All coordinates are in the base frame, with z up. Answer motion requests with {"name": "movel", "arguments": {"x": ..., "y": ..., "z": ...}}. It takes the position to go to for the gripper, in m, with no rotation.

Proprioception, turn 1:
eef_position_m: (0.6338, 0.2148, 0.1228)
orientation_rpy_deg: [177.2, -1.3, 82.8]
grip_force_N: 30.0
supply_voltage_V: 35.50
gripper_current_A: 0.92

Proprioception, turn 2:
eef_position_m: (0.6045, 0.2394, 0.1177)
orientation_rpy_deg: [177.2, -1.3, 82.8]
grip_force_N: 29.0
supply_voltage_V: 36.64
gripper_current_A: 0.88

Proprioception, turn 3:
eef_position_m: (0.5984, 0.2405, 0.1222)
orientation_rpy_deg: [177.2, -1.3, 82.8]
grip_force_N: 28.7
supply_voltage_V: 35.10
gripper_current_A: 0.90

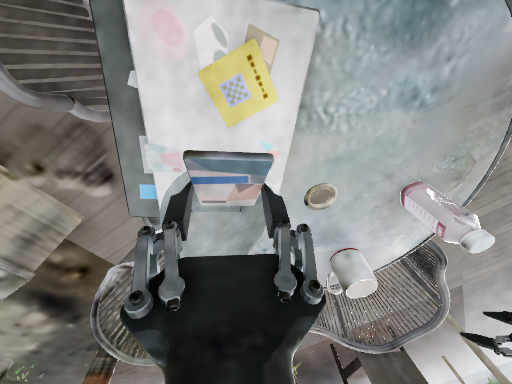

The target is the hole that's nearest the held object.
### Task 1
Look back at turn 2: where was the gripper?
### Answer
(0.6045, 0.2394, 0.1177)

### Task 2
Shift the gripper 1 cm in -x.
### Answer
{"name": "movel", "arguments": {"x": 0.5884, "y": 0.2405, "z": 0.1222}}
